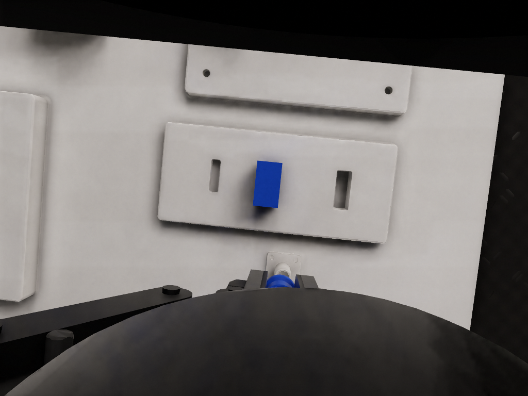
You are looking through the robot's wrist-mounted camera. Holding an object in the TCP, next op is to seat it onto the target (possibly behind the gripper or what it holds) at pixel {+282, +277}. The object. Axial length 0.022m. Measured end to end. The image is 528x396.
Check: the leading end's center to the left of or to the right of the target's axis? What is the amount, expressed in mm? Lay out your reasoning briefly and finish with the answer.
Leading end at (279, 290), target at (282, 277)
Gap along the axis ≈ 32.7 mm
Pushed straight on, it lands at (279, 271)
Its miss has a component of 3.2 px left
Scale that way ≈ 2.05 px/mm
Offset = 3.2 / 2.05 = 1.6 mm
=> 1.6 mm left
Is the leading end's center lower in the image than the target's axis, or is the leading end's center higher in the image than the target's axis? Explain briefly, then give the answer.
Leading end at (279, 290), target at (282, 277)
Gap along the axis ≈ 32.7 mm
Pushed straight on, it lands at (279, 271)
Its miss has a component of 5.6 px toward the top of the picture
Scale that way ≈ 2.02 px/mm
Offset = 5.6 / 2.02 = 2.8 mm
=> Higher
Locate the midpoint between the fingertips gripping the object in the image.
(279, 303)
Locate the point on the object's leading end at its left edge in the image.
(262, 290)
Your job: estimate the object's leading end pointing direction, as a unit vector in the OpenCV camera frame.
[0.03, -0.06, 1.00]
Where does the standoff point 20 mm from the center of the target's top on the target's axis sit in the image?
(282, 288)
